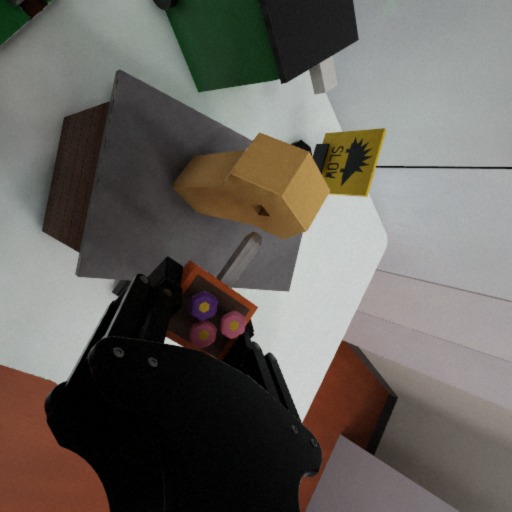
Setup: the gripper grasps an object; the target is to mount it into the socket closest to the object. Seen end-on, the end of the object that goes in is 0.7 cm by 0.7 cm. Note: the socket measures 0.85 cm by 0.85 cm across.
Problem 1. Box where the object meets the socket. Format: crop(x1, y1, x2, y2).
crop(190, 170, 310, 290)
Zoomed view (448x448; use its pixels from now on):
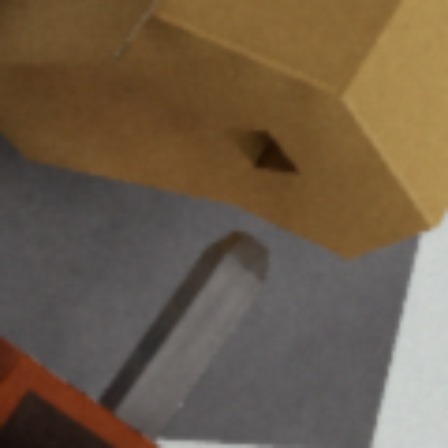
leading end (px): (253, 240)
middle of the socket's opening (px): (261, 150)
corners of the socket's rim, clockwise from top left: (221, 126), (268, 131), (301, 174), (254, 167)
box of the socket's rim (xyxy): [221, 126, 301, 174]
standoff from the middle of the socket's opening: 10.2 mm
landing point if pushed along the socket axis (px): (292, 177)
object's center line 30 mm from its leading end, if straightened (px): (128, 440)
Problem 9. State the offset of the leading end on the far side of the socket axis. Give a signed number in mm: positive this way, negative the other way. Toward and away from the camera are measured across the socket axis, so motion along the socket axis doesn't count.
1.9
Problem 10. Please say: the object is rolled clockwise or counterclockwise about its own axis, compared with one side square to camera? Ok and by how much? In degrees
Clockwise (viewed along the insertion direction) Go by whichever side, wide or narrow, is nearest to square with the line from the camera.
Unclear from this view: probably between 46° clockwise and 14° clockwise. A closer look or another angle would help.
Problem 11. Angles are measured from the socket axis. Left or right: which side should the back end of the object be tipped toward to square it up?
Right
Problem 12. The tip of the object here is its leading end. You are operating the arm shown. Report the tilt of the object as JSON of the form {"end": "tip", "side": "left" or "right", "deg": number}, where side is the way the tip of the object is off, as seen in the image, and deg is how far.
{"end": "tip", "side": "right", "deg": 3}
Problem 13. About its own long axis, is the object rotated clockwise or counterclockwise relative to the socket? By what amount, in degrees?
Hard to tell from this view: somewhere between 5° counterclockwise and 37° counterclockwise. I'd look again from closer, or from another side.
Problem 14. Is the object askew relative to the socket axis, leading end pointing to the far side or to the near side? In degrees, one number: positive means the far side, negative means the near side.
-10
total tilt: 10°
